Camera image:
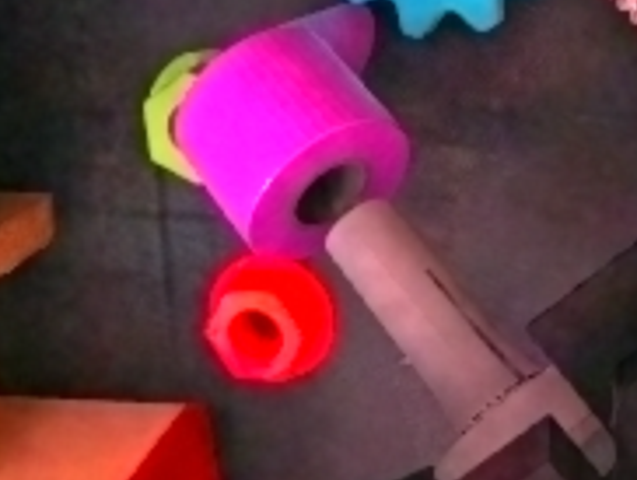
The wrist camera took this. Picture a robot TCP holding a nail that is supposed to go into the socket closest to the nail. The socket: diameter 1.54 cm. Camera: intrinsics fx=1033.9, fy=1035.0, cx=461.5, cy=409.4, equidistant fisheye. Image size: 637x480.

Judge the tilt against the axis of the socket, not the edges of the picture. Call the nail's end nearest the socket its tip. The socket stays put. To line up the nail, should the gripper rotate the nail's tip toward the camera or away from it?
Rotate the tip 5° away from the camera.
